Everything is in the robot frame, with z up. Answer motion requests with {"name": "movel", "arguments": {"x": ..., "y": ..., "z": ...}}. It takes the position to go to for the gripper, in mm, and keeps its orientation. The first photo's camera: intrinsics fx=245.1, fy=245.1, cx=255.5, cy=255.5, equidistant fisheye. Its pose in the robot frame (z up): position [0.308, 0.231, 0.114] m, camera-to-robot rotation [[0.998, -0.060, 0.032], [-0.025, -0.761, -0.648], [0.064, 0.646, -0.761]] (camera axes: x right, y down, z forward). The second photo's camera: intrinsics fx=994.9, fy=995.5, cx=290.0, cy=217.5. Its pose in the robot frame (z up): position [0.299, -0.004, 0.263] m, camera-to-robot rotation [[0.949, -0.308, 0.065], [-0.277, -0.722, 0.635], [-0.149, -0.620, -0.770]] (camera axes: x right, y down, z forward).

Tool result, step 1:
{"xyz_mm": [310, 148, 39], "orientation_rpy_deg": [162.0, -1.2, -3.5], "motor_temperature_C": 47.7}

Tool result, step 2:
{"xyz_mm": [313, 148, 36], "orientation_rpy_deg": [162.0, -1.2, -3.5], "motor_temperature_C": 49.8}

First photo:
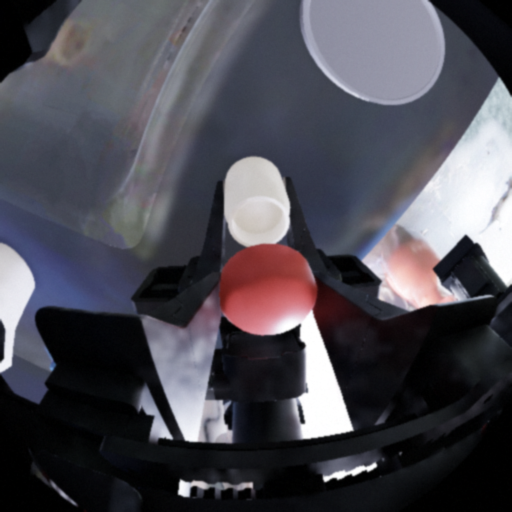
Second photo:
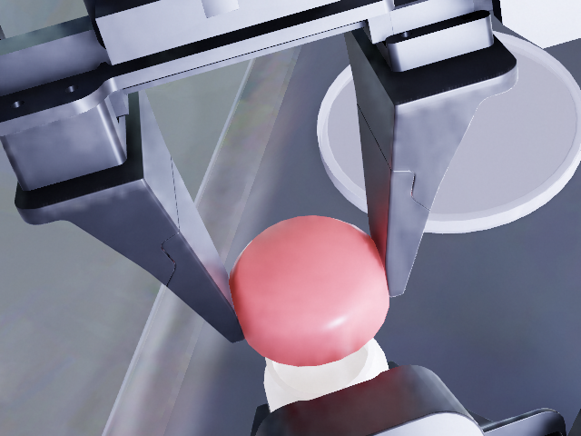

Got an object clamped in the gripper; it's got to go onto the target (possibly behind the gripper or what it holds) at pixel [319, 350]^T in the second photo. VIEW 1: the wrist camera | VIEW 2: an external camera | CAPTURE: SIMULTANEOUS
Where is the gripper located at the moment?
[313, 148, 36]
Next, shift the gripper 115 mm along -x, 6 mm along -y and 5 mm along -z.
{"name": "movel", "arguments": {"x": 198, "y": 142, "z": 31}}
